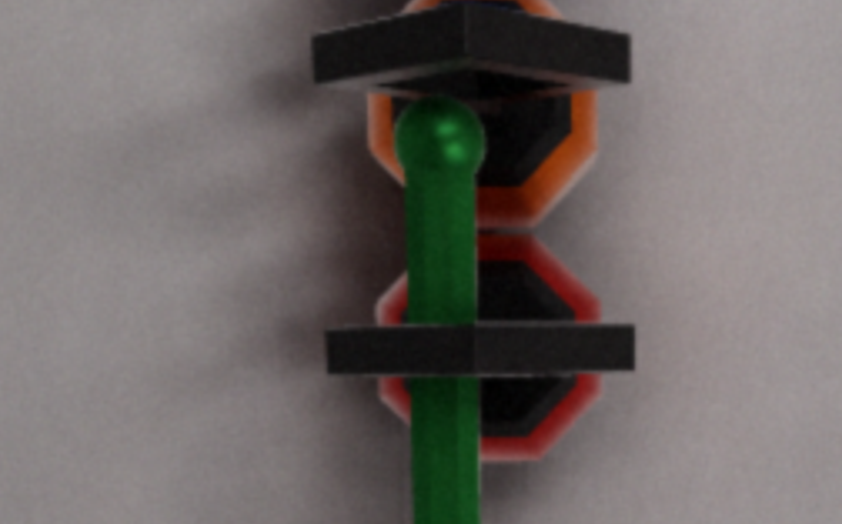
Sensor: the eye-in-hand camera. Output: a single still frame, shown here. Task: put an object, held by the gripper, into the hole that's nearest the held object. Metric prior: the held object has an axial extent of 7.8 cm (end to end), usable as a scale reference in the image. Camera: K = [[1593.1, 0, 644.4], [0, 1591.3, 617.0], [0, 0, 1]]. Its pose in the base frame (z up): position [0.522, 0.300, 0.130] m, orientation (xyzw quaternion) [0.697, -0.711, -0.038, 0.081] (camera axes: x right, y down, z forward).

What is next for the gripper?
Shift the object 2.1 mm to the right and 2.9 mm away from the viewer. Then push it straight in.
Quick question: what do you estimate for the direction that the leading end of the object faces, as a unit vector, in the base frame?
[1.00, -0.01, 0.00]
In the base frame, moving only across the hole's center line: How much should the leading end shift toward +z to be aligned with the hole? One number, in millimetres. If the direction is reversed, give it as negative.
-3.0
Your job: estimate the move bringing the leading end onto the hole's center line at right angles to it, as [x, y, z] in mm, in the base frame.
[0.0, -1.9, -3.0]
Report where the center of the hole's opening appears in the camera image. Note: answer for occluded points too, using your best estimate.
(473, 84)
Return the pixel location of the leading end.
(438, 95)
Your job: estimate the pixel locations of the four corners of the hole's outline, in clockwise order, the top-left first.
(373, 84), (468, 66), (572, 83), (477, 99)
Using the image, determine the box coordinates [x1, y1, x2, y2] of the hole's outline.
[373, 66, 572, 99]
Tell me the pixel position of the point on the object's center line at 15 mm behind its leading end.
(443, 355)
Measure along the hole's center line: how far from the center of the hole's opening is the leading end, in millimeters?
1.1 mm
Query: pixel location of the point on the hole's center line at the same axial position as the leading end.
(473, 102)
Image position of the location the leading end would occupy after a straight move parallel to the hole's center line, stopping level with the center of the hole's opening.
(437, 75)
